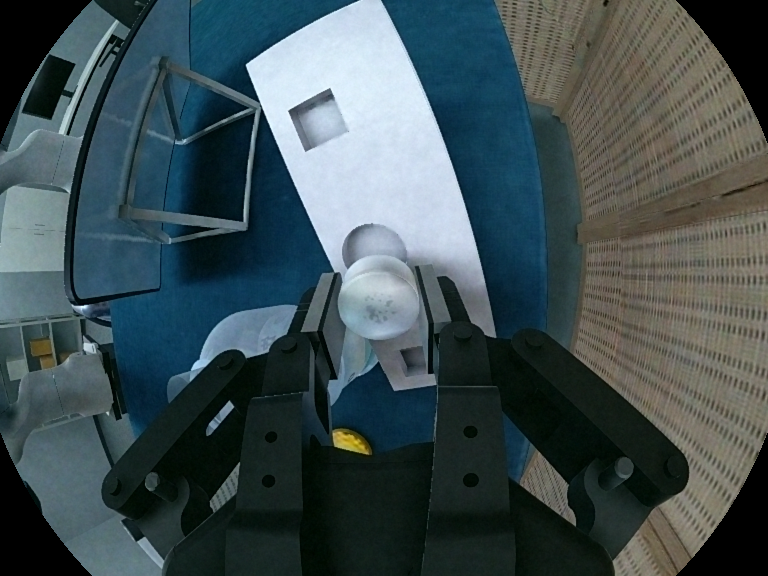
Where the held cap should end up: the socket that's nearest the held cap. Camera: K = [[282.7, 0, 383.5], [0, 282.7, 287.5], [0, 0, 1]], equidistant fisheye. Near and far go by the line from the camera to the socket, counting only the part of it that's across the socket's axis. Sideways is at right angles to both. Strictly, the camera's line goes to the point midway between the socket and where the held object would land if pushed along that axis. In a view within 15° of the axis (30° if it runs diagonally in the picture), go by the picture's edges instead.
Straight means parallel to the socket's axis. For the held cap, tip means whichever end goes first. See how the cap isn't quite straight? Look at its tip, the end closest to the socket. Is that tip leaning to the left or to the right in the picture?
Left

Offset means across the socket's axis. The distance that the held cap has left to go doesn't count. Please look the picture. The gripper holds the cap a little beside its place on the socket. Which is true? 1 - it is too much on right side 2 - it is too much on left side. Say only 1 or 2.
1

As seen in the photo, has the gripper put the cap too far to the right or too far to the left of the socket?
It has put it too far to the right.

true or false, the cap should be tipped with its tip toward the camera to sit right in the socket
true
